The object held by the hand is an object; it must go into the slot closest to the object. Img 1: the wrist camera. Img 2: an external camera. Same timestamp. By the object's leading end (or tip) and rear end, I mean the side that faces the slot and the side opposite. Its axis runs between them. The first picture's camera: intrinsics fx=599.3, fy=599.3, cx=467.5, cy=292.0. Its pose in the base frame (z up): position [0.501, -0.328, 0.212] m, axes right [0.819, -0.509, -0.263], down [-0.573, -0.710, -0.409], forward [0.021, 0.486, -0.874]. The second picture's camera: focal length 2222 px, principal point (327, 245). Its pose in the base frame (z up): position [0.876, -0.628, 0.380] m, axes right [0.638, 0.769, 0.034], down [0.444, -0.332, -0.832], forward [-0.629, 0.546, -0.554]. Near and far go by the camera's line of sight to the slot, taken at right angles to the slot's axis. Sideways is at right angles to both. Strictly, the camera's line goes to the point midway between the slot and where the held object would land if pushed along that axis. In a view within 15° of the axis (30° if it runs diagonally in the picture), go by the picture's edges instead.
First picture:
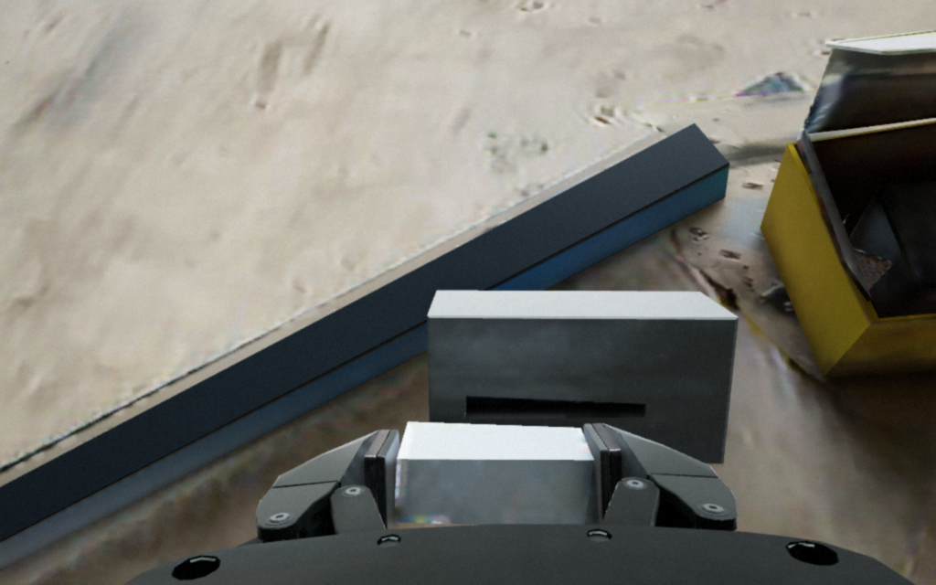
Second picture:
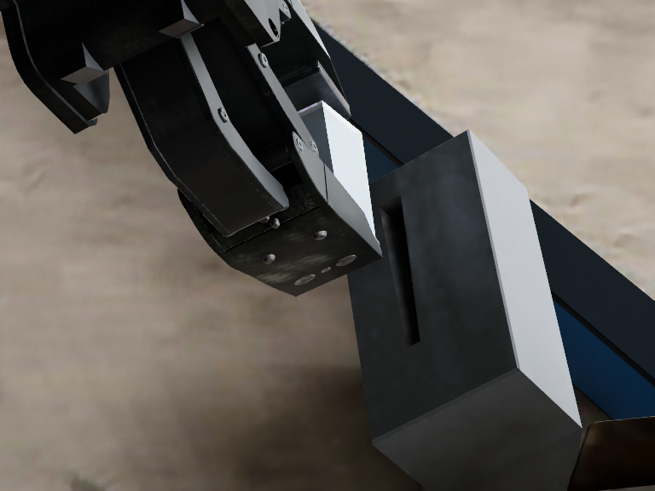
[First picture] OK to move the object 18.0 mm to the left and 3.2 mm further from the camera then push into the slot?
No. That move goes the wrong way. Shift the object 18.0 mm to the right and 3.2 mm further from the camera. Then guide it straight in.
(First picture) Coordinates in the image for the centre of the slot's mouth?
(554, 406)
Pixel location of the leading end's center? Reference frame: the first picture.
(493, 425)
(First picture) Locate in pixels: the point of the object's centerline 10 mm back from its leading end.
(493, 443)
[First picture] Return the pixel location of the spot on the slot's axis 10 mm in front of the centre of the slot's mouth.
(558, 421)
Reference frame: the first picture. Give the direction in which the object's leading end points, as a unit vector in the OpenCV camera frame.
[0.05, -0.23, 0.97]
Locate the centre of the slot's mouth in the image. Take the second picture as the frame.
(403, 269)
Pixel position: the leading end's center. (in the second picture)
(368, 193)
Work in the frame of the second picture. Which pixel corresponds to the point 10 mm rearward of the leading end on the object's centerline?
(348, 173)
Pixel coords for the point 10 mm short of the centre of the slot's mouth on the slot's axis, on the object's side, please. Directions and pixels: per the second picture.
(383, 250)
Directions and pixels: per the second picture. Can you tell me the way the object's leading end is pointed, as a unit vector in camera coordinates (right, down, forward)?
[0.57, 0.52, 0.64]
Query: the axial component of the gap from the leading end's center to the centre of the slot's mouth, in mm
14.5 mm
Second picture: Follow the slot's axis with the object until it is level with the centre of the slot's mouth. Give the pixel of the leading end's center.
(397, 220)
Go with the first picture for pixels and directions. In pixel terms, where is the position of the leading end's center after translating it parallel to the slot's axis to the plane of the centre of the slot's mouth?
(493, 404)
